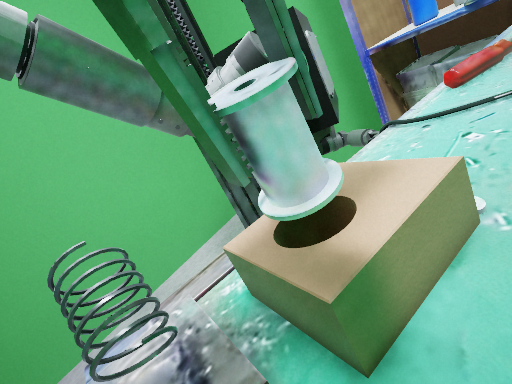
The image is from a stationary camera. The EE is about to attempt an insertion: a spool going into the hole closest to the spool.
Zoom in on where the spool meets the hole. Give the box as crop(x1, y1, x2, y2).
crop(150, 40, 440, 330)
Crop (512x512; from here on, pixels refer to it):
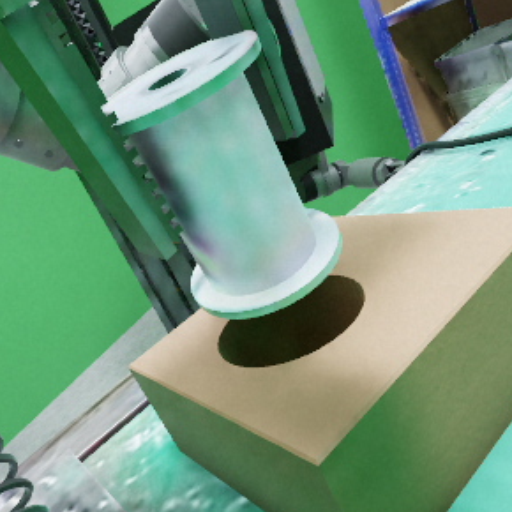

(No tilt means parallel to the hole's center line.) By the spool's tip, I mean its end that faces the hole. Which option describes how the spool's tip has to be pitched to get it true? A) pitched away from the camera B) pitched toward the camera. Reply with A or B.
B

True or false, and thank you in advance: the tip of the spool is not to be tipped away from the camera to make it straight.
True
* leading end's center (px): [264, 262]
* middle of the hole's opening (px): [287, 317]
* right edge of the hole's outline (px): [360, 284]
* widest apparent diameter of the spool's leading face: 158 px
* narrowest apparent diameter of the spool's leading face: 86 px
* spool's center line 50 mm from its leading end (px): [177, 94]
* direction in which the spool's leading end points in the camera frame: [0.46, 0.74, 0.49]
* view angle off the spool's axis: 57°
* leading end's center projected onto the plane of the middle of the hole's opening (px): [289, 315]
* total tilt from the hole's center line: 12°
